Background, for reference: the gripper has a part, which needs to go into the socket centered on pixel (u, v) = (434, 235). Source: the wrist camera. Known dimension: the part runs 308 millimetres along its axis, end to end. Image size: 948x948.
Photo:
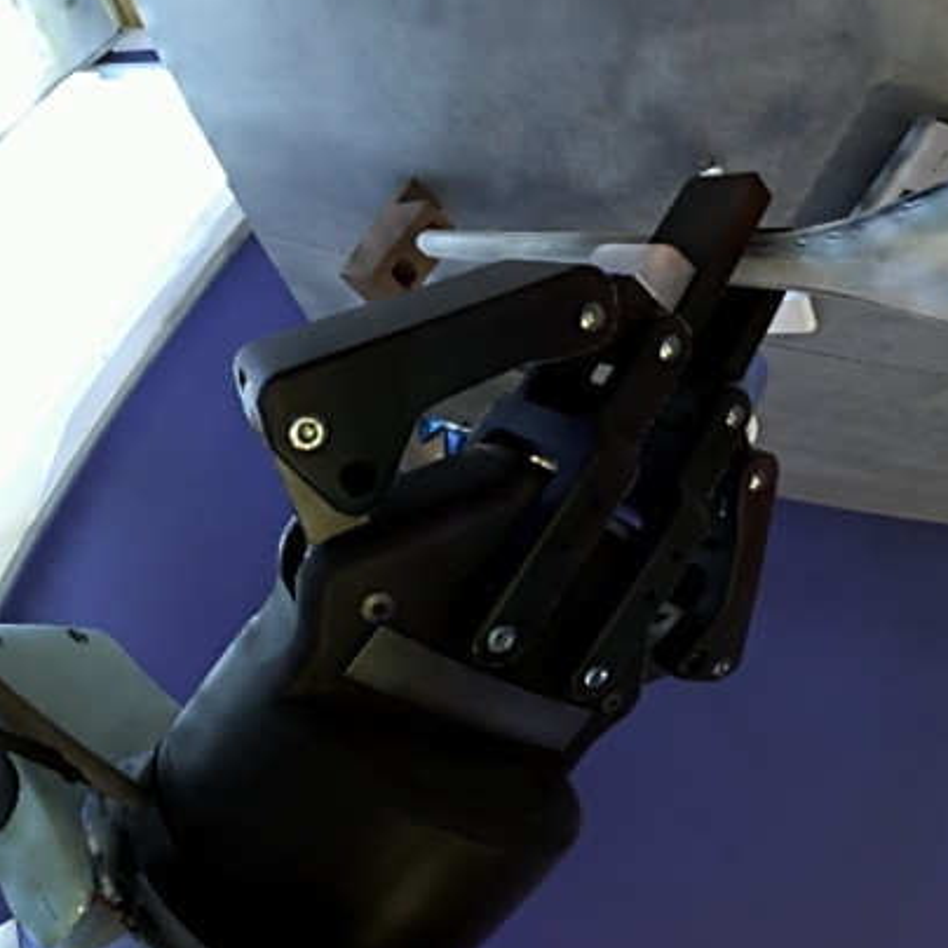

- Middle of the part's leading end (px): (428, 243)
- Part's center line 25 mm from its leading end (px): (452, 243)
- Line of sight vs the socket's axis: 31 degrees
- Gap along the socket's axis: 21.8 mm
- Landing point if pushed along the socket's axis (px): (403, 244)
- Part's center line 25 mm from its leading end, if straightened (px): (460, 242)
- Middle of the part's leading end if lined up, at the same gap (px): (459, 234)
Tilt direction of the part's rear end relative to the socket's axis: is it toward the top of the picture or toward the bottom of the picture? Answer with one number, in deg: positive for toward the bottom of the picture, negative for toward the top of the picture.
1
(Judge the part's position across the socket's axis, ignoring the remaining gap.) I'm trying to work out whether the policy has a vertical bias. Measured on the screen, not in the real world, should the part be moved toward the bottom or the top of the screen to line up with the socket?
Top
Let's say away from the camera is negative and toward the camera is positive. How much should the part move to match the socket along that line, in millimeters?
-16.7 mm
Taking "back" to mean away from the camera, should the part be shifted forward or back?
back
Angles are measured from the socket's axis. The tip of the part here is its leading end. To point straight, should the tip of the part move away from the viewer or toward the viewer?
toward
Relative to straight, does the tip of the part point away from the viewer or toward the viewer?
away
